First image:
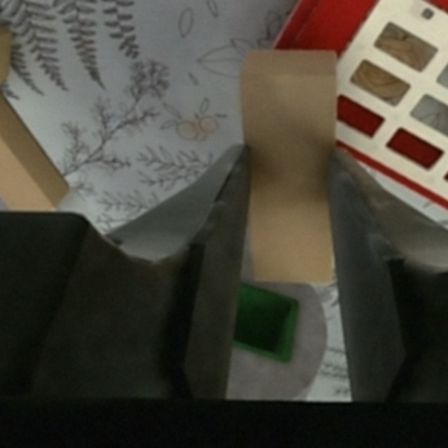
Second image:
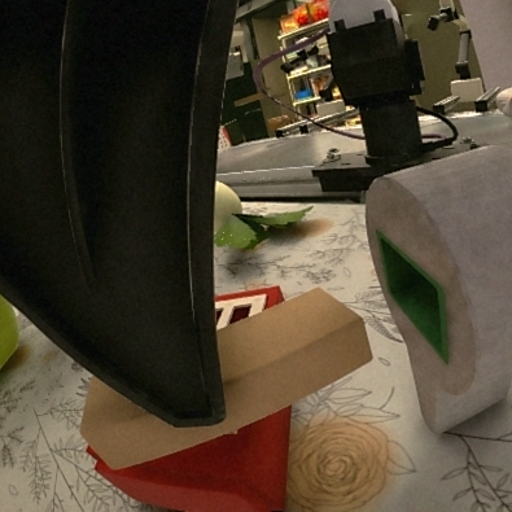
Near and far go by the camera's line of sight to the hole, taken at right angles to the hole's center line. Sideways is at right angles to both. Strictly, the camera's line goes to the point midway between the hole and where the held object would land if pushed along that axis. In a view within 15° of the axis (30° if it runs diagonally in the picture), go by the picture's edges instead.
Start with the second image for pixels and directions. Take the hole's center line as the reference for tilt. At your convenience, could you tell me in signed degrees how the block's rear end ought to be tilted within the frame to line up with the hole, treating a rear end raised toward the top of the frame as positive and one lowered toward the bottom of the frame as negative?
+7°

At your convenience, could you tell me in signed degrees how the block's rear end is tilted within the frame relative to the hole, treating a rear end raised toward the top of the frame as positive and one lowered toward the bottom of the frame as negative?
-7°

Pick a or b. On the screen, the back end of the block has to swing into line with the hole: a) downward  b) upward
b

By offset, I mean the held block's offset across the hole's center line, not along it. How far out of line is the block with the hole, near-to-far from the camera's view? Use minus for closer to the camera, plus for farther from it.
+16 mm

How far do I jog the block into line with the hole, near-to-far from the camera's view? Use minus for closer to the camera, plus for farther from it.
-16 mm

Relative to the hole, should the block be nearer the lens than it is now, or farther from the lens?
Nearer

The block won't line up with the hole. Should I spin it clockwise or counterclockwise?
Spin it 5° clockwise.

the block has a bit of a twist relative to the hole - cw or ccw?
ccw

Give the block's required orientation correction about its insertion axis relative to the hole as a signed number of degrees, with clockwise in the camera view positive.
5°

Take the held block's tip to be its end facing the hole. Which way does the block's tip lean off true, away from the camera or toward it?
Away

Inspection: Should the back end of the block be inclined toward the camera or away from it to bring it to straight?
The back end should be inclined 13° away from the camera.

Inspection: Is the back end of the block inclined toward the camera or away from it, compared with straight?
The back end is inclined 13° toward the camera.

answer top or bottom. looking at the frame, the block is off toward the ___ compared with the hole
bottom

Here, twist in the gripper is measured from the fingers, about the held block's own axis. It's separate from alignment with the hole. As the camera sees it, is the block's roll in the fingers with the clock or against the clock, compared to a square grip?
with the clock
